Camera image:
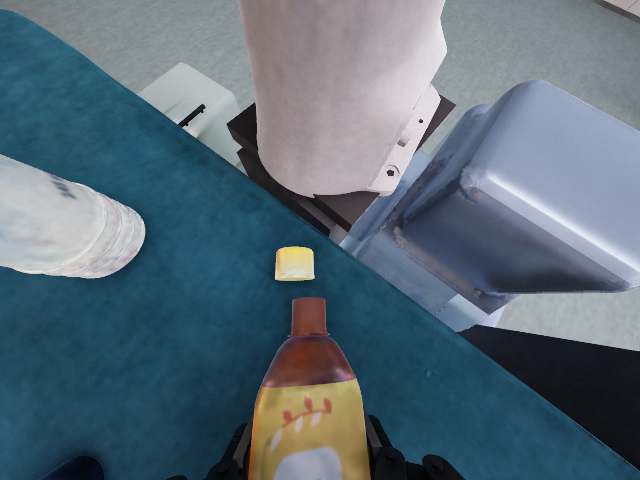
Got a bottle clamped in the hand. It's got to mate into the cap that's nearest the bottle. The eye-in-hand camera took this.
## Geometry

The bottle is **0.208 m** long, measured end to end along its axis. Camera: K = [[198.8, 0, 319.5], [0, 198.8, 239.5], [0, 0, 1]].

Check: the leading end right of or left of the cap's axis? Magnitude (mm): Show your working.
Leading end at (308, 300), cap at (294, 278)
Gap along the axis ≈ 16.6 mm
Pushed straight in, it lands at (308, 278)
Its miss has a component of 13.6 px right
Scale that way ≈ 1.26 px/mm
Offset = 13.6 / 1.26 = 10.8 mm
Answer: 10.8 mm right
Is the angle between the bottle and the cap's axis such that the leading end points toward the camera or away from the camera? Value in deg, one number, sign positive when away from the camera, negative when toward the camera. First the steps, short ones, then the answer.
Leading end at (308, 300)
50 mm back along its center line: (310, 378)
If it were straight, that would be at (310, 374)
The difference has a component of 5.6 px toward the camera
At about 0.58 px/mm, that's 5.6 / 0.58 = 9.7 mm
Its rear end leans asin(9.7 / 50) = 11° that way, so its leading end points away from the camera
Answer: +11
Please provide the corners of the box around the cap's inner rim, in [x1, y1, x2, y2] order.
[278, 277, 311, 280]
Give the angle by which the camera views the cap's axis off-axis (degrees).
85
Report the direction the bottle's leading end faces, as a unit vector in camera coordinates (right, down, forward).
[-0.04, -0.89, 0.45]
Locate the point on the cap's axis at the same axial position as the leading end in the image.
(294, 300)
